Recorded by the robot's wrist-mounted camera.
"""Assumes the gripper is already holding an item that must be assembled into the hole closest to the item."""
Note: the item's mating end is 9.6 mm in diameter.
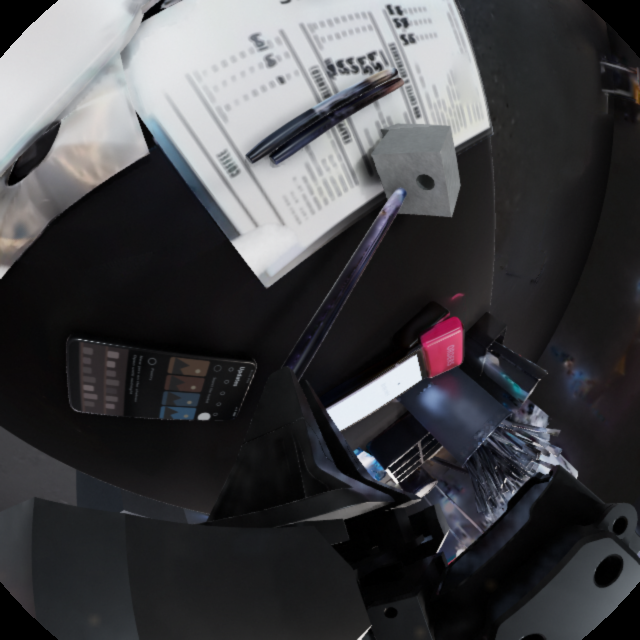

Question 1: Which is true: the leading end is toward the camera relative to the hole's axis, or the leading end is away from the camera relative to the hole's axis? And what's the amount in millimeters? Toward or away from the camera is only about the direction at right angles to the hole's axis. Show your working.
Leading end at (401, 191), hole at (425, 182)
Gap along the axis ≈ 6.7 mm
Pushed straight in, it lands at (404, 186)
Its miss has a component of 12.9 px away from the camera
Scale that way ≈ 1.12 px/mm
Offset = 12.9 / 1.12 = 11.5 mm
Final answer: Away, 11.5 mm
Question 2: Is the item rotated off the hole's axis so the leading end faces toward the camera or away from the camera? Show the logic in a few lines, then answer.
If it were straight, the item would be seen about 40° from end-on
It's seen about 42° from end-on
Its back end leans 42 - 40 = 2° away from the camera, so its leading end points toward the camera
Final answer: Toward
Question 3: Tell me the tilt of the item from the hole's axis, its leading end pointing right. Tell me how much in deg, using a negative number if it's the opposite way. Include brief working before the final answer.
Leading end at (401, 191)
50 mm back along its center line: (371, 241)
If it were straight, that would be at (376, 241)
The difference has a component of 4.4 px left
At about 1.75 px/mm, that's 4.4 / 1.75 = 2.5 mm
Its back end leans asin(2.5 / 50) = 3° that way, so its leading end points right
Final answer: 3
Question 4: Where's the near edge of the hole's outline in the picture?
(428, 175)
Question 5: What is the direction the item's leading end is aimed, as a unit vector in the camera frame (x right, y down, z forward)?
[0.50, -0.81, 0.30]
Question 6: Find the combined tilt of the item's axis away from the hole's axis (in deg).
3°
